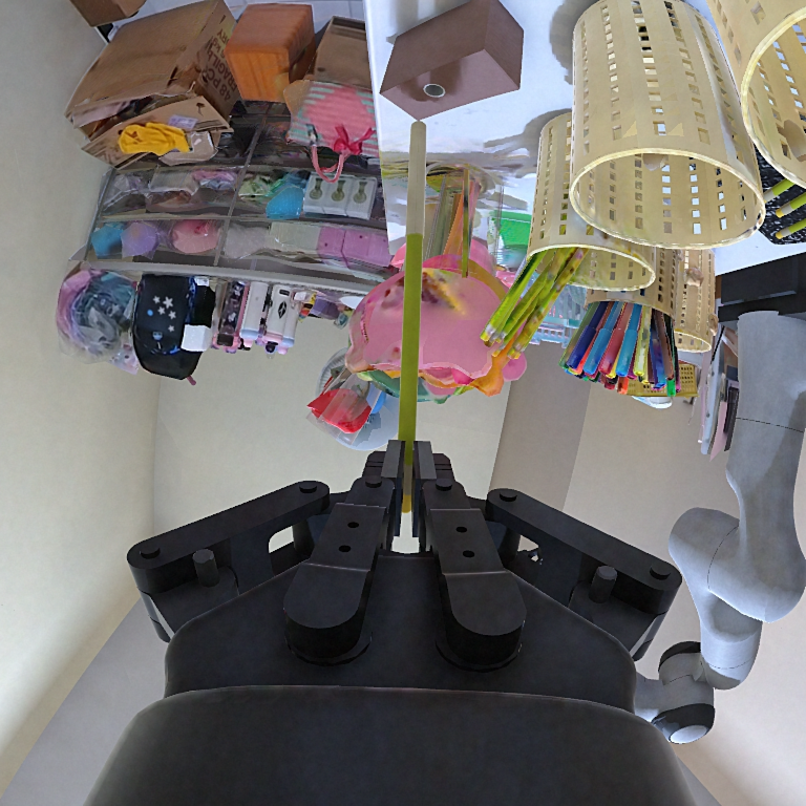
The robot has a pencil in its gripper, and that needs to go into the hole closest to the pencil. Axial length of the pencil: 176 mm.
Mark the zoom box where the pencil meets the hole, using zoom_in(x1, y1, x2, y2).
zoom_in(350, 20, 490, 160)
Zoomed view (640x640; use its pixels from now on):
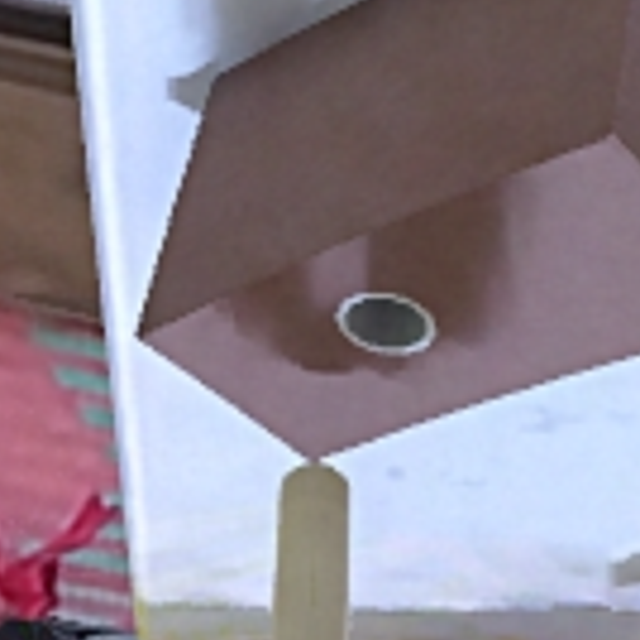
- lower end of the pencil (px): [315, 477]
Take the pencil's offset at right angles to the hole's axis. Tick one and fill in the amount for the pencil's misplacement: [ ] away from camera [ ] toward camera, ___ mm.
Away from camera, 6.4 mm
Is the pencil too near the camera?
No
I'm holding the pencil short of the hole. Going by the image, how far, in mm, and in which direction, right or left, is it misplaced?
3.7 mm, left
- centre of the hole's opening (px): [386, 323]
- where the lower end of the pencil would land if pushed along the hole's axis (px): [343, 351]
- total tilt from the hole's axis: 9 degrees
